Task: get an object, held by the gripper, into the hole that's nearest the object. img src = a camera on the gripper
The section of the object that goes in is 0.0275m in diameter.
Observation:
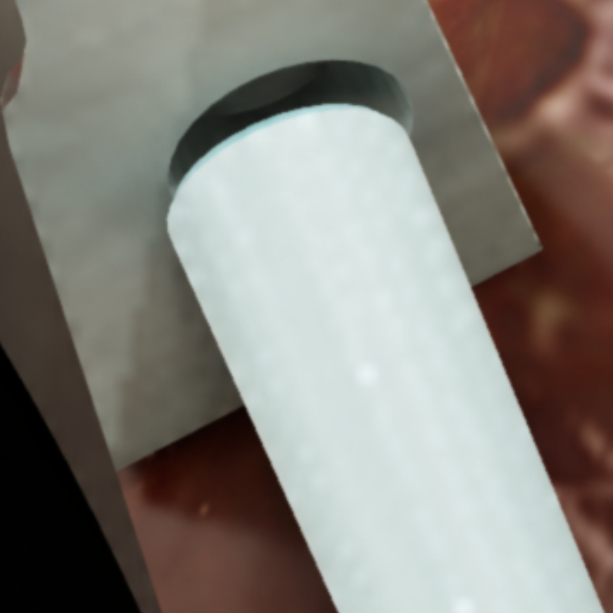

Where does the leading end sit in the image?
[282, 167]
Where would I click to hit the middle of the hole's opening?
[294, 151]
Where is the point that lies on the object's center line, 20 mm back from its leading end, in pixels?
[349, 323]
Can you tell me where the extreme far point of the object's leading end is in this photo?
[304, 217]
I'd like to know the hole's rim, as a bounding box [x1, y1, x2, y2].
[169, 60, 413, 233]
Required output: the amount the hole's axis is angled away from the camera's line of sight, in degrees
53.6
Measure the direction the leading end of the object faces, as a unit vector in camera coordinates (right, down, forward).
[-0.40, -0.81, 0.42]
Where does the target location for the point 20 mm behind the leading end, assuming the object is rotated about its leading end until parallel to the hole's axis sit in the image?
[345, 315]
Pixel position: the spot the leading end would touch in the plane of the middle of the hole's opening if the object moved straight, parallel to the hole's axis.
[273, 145]
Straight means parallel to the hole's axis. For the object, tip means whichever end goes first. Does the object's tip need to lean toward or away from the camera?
It needs to lean away from the camera.
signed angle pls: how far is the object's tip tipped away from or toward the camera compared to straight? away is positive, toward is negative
-6.0°
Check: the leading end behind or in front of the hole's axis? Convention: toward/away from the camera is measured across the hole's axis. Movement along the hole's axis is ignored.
In front
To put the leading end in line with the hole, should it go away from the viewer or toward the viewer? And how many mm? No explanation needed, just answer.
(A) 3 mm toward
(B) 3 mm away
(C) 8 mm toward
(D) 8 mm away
B
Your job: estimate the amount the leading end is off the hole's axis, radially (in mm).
3
